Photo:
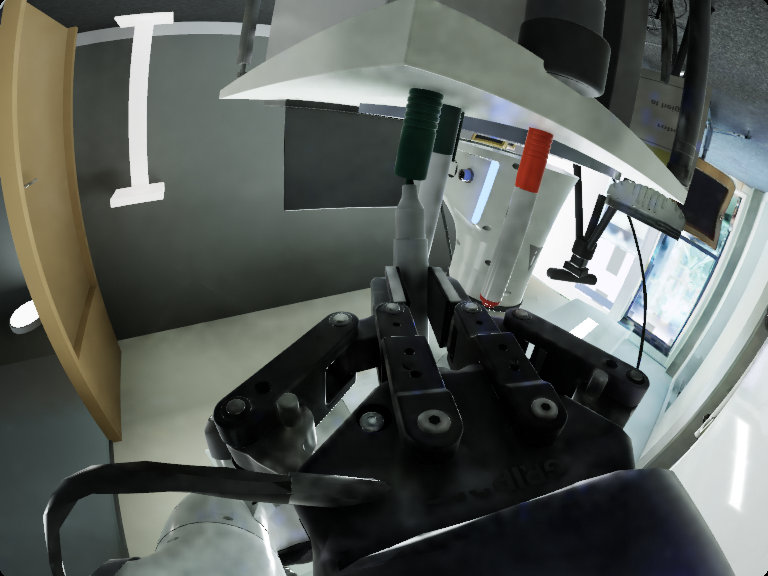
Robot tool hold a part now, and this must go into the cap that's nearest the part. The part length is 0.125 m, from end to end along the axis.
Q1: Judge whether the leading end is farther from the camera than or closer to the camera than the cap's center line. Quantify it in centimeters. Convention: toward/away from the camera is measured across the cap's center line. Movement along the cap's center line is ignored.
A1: Unclear from this view: probably between 0.10 cm closer and 1.10 cm farther. A closer look or another angle would help.
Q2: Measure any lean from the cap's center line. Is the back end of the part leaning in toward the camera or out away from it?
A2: toward
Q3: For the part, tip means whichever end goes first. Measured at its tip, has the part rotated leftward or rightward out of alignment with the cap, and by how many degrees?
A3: Leftward, 12°
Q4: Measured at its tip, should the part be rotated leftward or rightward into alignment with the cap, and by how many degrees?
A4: Rightward, 12°
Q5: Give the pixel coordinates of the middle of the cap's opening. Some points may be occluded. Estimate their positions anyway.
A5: (409, 176)
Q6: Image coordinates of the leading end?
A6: (409, 177)
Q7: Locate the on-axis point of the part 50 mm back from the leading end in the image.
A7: (411, 280)
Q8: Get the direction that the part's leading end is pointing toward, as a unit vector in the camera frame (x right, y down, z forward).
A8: [-0.02, -0.99, -0.14]
